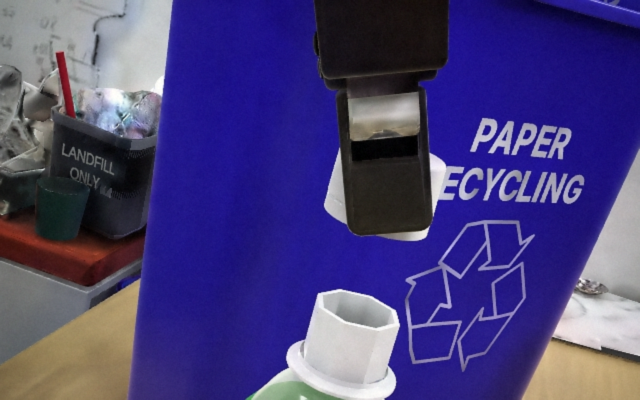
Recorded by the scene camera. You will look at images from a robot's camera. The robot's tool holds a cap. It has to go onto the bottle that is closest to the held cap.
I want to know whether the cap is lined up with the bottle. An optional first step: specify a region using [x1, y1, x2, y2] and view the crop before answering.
[260, 190, 440, 370]
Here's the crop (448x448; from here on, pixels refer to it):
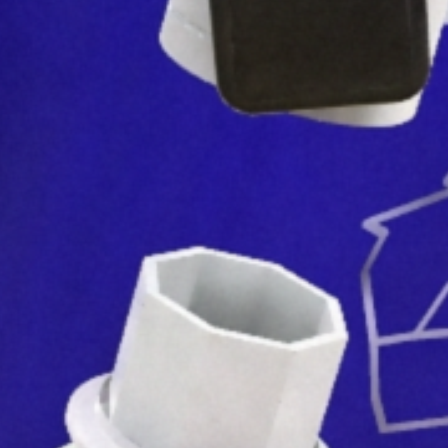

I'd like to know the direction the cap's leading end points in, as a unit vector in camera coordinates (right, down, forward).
[-0.25, 0.93, 0.27]

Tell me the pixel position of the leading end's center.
[286, 74]

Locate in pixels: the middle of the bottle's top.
[244, 296]

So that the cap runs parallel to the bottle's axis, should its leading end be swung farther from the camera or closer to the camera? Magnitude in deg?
0 degrees

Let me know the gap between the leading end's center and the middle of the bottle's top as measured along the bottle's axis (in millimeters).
24.7

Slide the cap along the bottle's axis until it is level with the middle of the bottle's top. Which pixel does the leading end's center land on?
[230, 272]

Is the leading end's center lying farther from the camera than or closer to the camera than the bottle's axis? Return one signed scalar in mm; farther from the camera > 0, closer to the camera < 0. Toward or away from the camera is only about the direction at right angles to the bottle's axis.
5.8

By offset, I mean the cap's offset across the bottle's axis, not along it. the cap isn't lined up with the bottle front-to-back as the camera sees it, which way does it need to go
forward, toward the camera

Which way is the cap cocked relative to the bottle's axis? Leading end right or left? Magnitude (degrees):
1 degree left

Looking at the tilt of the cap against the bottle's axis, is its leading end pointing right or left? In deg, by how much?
1 degree left

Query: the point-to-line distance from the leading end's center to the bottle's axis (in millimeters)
6.3
